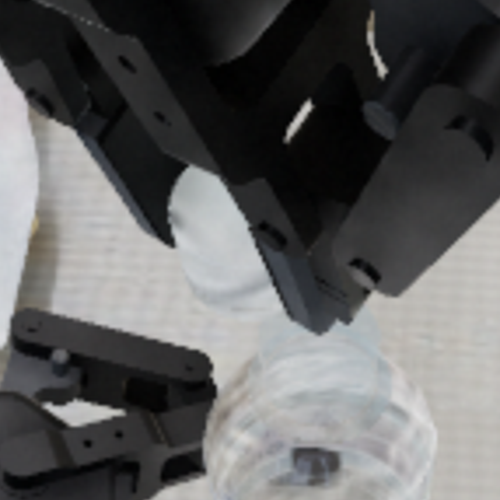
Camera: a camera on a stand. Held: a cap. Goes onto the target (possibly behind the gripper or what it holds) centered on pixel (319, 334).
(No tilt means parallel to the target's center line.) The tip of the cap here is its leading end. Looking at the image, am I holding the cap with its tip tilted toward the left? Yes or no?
No

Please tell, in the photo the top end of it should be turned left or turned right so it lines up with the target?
right

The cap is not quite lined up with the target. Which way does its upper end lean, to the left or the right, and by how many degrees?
To the left, 4°

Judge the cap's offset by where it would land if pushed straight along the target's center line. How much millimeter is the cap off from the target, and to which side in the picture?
11.4 mm to the left

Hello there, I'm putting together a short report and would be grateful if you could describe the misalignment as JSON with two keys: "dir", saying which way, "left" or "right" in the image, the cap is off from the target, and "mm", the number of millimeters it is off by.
{"dir": "left", "mm": 11.4}

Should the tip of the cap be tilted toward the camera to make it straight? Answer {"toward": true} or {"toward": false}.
{"toward": true}

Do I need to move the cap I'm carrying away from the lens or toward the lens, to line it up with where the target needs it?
I need to move it toward the lens.
